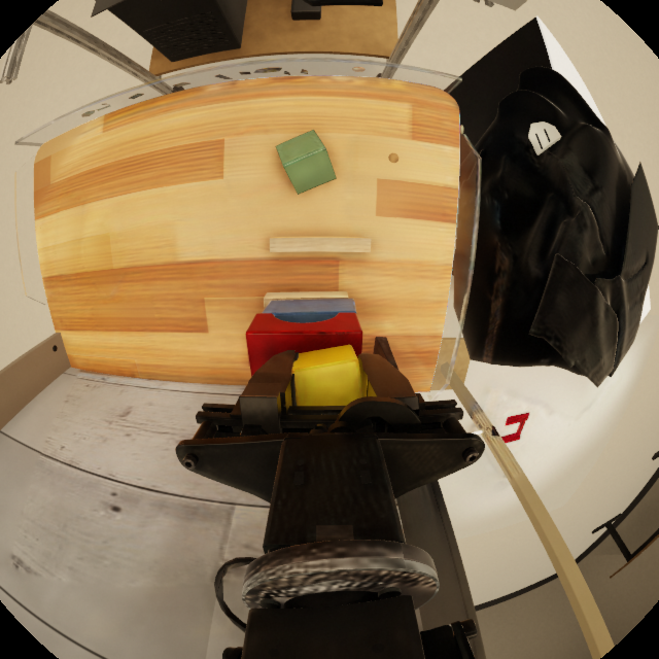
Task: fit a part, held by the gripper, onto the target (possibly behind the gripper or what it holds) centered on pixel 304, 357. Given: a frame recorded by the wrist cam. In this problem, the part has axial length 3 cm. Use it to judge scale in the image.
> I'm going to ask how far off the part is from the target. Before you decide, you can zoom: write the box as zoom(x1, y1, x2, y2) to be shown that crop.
zoom(190, 240, 460, 510)
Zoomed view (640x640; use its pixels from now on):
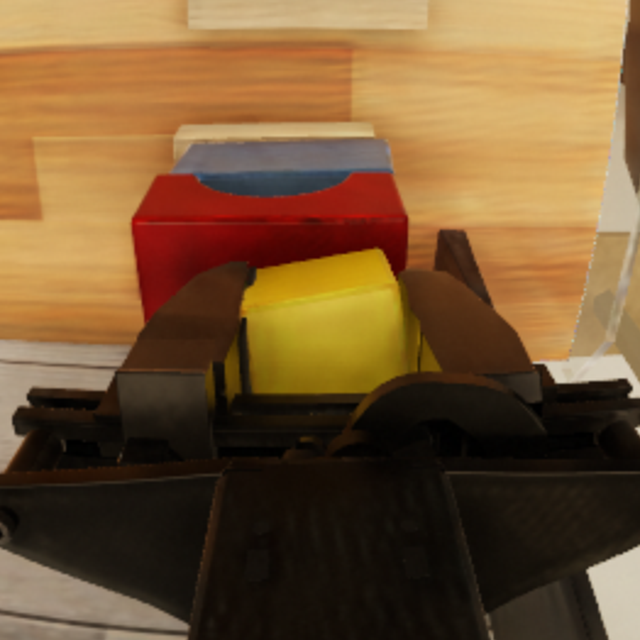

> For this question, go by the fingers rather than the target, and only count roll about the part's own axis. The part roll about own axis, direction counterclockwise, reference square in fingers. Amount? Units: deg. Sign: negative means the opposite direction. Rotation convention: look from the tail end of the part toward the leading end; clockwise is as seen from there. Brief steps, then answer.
Across its leading end, its midline runs from x=261, y=333 to x=392, y=311
Square in the fingers, that would run from x=260, y=323 to x=393, y=321
So it's rolled about 9° counterclockwise
Answer: 9

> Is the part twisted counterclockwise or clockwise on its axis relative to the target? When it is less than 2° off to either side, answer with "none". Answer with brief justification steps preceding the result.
Across its leading end, its midline runs from x=261, y=333 to x=392, y=311
Matched to the target, that would run from x=260, y=323 to x=393, y=322
So it's rolled about 9° counterclockwise
Answer: Counterclockwise

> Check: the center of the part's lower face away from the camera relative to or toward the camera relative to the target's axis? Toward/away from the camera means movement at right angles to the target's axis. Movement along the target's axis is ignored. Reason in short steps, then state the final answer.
Leading end at x=327, y=323, target at x=270, y=279
Gap along the axis ≈ 7.1 mm
Pushed straight on, it lands at x=326, y=306
Its miss has a component of 25.8 px away from the camera
Scale that way ≈ 3.9 px/mm
Offset = 25.8 / 3.9 = 6.6 mm
Answer: Away

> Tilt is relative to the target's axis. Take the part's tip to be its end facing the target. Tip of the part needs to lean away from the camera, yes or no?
No

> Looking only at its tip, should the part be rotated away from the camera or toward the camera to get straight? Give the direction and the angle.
Toward the camera, 15°
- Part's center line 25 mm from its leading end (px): x=329, y=362
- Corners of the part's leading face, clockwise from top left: x=248, y=269, x=382, y=246, x=402, y=373, x=274, y=394
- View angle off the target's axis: 28°
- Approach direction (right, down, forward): [-0.03, -0.38, 0.92]
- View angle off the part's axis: 17°
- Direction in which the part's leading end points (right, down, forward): [-0.02, -0.13, 0.99]
